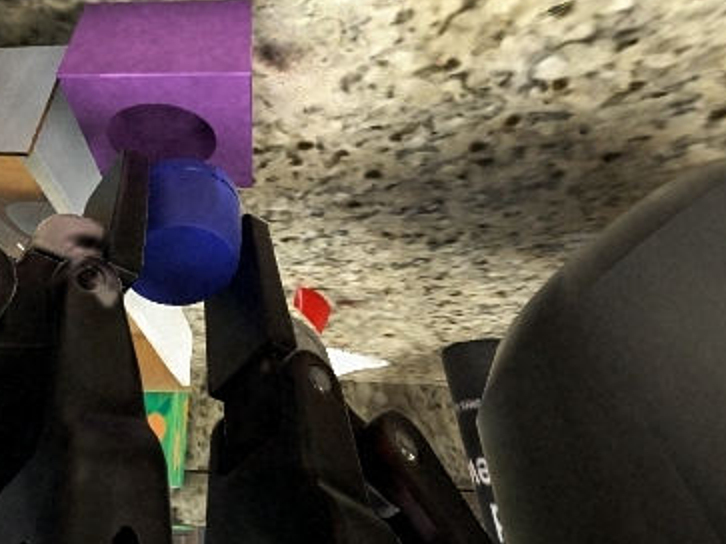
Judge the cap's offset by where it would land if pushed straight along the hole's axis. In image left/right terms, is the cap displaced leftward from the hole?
No
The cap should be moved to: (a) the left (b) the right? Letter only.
a
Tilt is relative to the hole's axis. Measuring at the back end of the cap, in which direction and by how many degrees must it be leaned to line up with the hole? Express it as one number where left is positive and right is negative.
+3°
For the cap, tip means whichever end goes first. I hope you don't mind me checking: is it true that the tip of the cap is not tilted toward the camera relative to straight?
Yes
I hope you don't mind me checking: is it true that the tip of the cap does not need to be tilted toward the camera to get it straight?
No
